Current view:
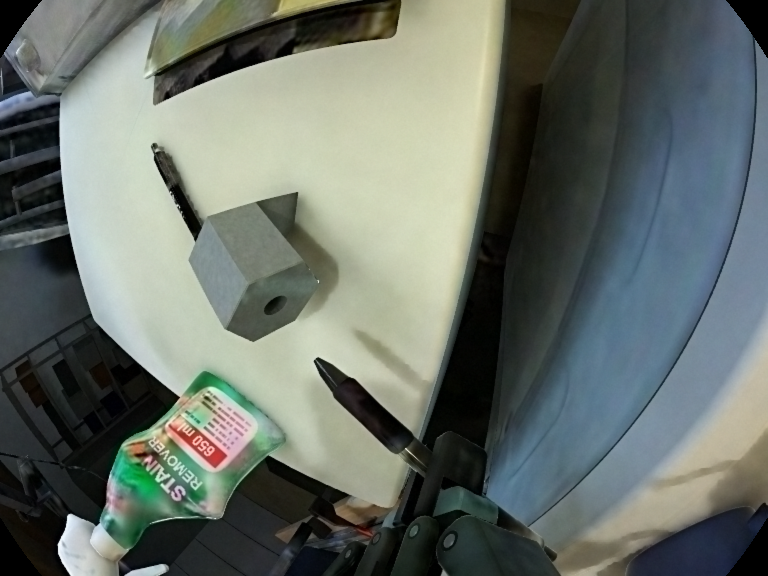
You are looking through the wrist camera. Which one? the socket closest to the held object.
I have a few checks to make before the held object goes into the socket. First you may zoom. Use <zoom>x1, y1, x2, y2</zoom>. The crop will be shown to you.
<zoom>240, 290, 420, 470</zoom>
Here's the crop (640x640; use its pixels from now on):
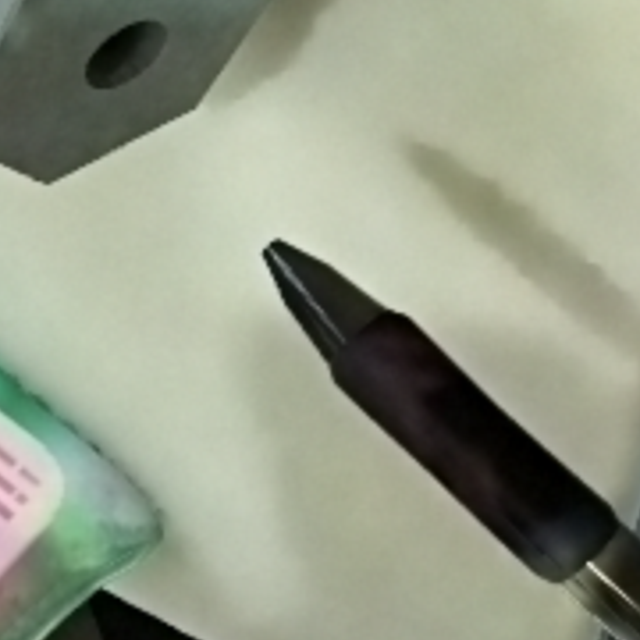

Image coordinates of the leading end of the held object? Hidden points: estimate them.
[270, 245]

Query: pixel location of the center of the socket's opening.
[126, 55]

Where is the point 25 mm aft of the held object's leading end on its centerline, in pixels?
[428, 407]

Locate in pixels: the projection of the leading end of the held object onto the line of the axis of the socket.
[270, 245]

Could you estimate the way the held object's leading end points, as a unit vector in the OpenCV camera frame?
[-0.72, -0.66, 0.23]

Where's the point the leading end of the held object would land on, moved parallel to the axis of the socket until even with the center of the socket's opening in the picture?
[126, 56]

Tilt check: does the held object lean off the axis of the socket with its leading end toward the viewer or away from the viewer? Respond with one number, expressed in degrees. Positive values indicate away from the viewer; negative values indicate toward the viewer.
-4

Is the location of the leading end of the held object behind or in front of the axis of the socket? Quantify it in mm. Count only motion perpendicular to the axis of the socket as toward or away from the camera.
0 mm
